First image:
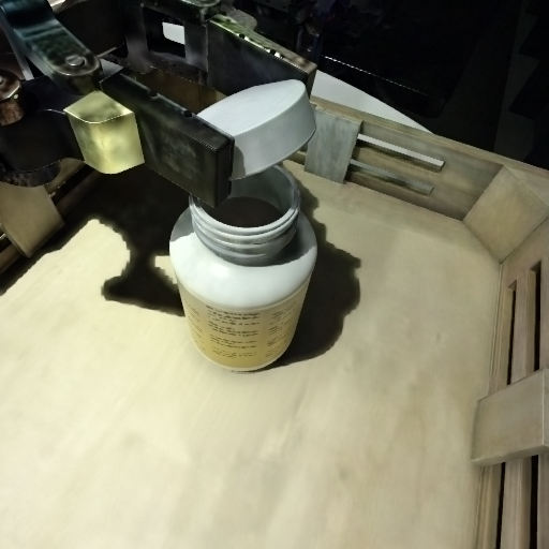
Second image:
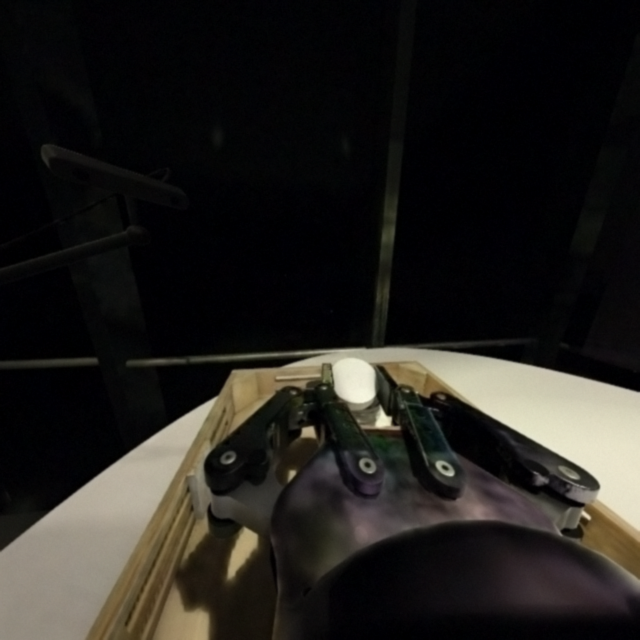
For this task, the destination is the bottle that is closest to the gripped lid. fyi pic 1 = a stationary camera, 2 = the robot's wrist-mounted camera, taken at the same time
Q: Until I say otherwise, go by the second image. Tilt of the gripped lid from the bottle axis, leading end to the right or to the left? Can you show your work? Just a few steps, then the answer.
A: Leading end at (351, 385)
10 mm back along its center line: (353, 379)
If it were straight, that would be at (352, 375)
The difference has a component of 1.5 px to the right
At about 1.27 px/mm, that's 1.5 / 1.27 = 1.2 mm
Its rear end leans asin(1.2 / 10) = 7° that way, so its leading end points to the left
Answer: left

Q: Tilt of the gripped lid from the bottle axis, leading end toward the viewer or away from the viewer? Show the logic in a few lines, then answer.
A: Leading end at (351, 385)
10 mm back along its center line: (353, 379)
If it were straight, that would be at (352, 375)
The difference has a component of 3.0 px toward the viewer
At about 0.67 px/mm, that's 3.0 / 0.67 = 4.5 mm
Its rear end leans asin(4.5 / 10) = 27° that way, so its leading end points away from the viewer
Answer: away

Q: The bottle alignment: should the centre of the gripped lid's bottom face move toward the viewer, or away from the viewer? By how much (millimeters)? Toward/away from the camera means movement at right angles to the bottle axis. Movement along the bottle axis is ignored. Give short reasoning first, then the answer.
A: The second image: leading end at (351, 385), bottle at (359, 395)
The first image: leading end at (254, 146), bottle at (246, 191)
Let g be the gap along the axis, d the offset away from the second image's camera, and s the offset to the right in the second image
s ≈ -7.2 mm
In the second image it looks 6.2 mm out along the axis: 0.81 g + 0.58 d + 0.01 s = 6.2
In the first image it looks 13.9 mm out along the axis: 0.72 g - 0.5 d - 0.47 s = 13.9
Solving: g = 11.2 mm, d = -4.9 mm
Answer: away, 4.9 mm
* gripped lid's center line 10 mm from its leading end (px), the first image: (242, 114)
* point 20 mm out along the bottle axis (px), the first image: (248, 138)
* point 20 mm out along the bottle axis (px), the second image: (361, 374)
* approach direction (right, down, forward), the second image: [-0.02, 0.96, 0.27]
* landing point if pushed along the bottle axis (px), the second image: (351, 397)
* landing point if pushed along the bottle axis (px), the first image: (253, 174)
